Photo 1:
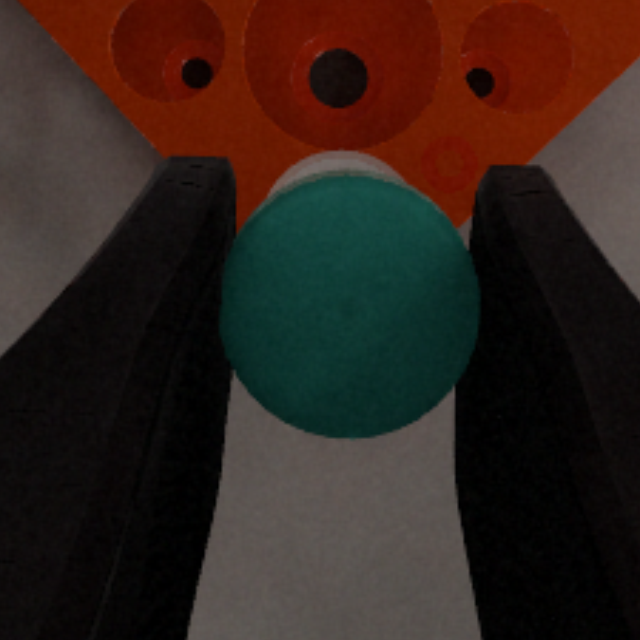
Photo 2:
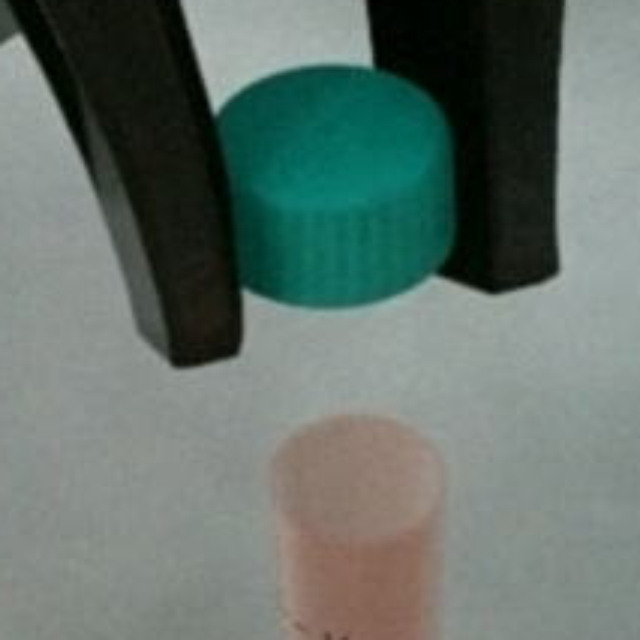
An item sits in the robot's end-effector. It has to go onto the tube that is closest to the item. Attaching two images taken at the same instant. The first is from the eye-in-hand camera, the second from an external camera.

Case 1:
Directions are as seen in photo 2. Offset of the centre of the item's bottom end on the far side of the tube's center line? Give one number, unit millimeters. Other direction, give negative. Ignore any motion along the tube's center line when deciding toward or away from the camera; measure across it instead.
4.2

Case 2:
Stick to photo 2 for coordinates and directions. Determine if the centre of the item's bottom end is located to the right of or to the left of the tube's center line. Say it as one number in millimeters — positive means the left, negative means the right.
1.8

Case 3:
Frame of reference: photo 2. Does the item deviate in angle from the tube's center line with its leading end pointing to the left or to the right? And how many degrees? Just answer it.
0°
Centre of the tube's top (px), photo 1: (341, 232)
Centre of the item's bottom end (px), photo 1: (348, 296)
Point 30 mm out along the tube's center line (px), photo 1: (346, 242)
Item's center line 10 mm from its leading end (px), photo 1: (349, 307)
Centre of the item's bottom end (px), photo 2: (330, 229)
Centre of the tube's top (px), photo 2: (357, 478)
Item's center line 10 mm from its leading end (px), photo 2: (328, 134)
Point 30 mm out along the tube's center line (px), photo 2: (351, 231)
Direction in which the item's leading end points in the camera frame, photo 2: [0.08, 0.75, 0.65]
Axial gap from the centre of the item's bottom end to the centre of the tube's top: 26.8 mm
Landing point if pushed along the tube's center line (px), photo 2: (337, 445)
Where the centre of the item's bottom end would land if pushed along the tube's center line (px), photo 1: (343, 276)
